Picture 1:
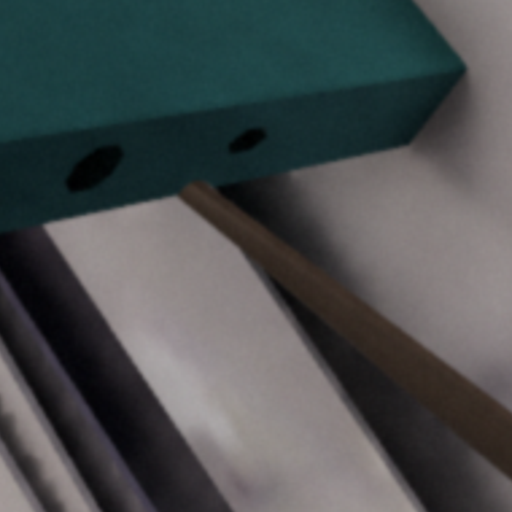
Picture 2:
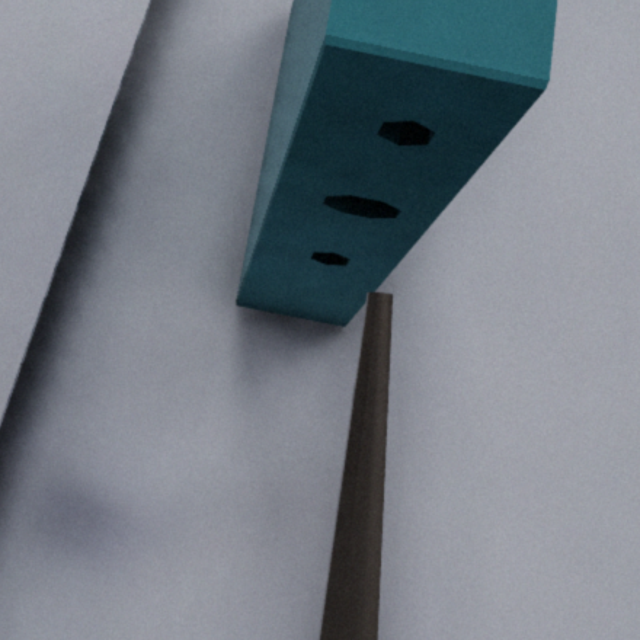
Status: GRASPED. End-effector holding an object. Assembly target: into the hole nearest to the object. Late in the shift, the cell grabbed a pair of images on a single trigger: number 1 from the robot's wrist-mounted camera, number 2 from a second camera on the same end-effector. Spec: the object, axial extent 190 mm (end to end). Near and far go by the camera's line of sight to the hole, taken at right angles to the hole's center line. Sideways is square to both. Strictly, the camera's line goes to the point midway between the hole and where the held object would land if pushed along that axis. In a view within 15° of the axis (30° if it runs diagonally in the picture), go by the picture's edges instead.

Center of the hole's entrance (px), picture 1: (94, 168)
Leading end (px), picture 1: (190, 188)
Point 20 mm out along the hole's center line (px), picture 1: (221, 330)
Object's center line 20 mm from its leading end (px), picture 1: (356, 321)
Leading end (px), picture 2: (379, 293)
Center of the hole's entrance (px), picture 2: (361, 207)
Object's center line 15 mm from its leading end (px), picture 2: (364, 456)
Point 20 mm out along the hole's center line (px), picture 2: (328, 424)
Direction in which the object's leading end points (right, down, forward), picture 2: [0.10, -0.99, 0.08]
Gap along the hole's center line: 6 mm
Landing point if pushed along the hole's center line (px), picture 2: (389, 228)
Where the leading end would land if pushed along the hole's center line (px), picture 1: (150, 138)

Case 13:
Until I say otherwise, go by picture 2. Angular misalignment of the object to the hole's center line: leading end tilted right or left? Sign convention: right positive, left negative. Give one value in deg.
-3

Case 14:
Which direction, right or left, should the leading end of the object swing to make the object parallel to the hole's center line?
Right

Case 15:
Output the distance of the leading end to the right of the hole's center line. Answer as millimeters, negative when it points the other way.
3

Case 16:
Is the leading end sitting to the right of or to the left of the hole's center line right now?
Right

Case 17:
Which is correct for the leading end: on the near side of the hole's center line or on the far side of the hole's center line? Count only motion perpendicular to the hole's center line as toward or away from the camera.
Far side

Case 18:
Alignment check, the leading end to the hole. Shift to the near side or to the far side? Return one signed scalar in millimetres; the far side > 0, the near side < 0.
-5

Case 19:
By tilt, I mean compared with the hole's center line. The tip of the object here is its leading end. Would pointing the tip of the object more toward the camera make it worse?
Yes

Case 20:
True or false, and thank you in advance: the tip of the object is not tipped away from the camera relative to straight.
True

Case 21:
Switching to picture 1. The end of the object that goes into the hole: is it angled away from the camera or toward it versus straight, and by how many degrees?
Toward the camera, 3°

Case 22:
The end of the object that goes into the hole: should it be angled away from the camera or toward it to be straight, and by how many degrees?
Away from the camera, 3°
